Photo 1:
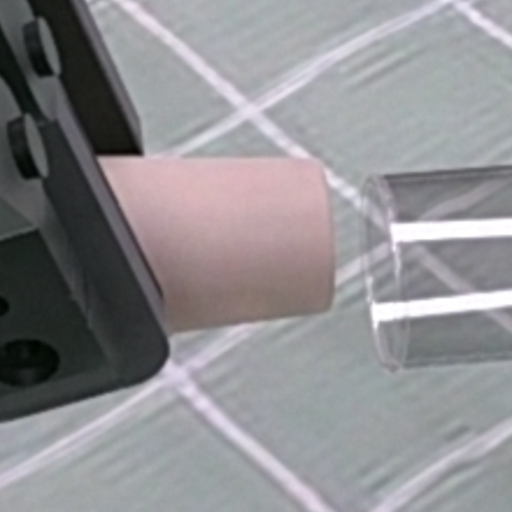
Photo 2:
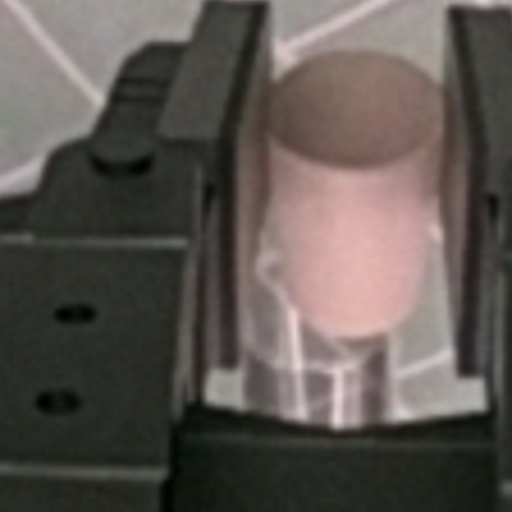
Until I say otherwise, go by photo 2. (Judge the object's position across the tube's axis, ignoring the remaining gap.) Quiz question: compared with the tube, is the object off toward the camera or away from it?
Toward it

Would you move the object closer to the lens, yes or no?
No

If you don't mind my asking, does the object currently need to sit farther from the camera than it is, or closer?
farther

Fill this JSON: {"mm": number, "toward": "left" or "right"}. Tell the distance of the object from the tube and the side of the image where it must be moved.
{"mm": 4.3, "toward": "left"}

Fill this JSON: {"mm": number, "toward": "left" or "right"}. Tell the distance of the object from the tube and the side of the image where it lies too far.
{"mm": 4.3, "toward": "right"}

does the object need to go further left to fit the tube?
yes
